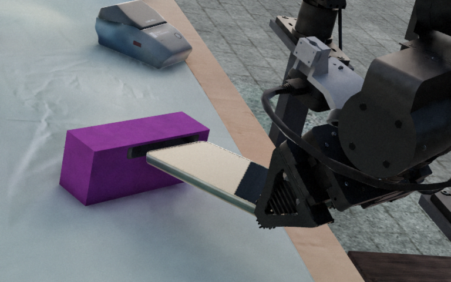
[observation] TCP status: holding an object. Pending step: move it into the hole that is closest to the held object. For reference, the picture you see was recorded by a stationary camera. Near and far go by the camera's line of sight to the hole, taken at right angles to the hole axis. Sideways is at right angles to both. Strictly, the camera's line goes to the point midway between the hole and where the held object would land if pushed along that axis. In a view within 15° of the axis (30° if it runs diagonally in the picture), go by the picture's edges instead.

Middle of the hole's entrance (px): (164, 146)
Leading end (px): (174, 150)
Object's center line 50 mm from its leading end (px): (209, 166)
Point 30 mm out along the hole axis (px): (183, 160)
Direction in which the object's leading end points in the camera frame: [-0.69, -0.29, 0.66]
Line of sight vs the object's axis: 46°
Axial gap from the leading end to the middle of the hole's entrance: 10.1 mm
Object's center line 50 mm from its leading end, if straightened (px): (208, 173)
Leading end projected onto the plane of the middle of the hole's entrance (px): (167, 145)
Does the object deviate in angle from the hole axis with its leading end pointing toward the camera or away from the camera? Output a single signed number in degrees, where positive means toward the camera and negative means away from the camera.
-5
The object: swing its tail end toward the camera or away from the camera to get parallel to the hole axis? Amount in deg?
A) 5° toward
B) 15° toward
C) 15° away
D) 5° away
D
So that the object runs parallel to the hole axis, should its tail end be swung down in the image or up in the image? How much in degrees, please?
Down, 7°
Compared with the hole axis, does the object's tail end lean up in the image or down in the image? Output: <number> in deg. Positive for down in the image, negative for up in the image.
-7
